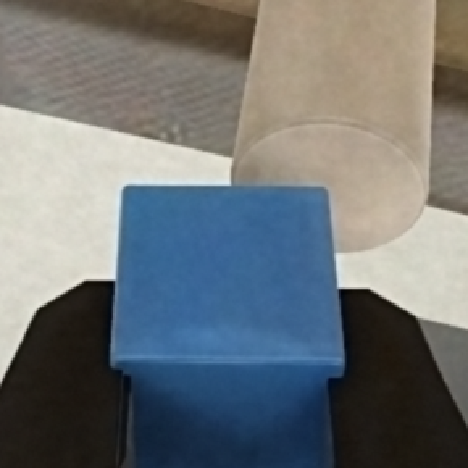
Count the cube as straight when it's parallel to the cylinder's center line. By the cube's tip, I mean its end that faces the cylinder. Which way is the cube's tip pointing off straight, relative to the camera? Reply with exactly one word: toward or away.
away
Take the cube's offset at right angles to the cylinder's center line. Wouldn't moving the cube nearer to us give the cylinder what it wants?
No
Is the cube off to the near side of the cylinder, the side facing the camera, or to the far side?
near
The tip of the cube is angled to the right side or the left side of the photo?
It is angled to the left side.
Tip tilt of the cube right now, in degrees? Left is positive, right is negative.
+8°
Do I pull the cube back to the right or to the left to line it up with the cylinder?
right
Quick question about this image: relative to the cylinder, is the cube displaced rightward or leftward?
It's displaced leftward.
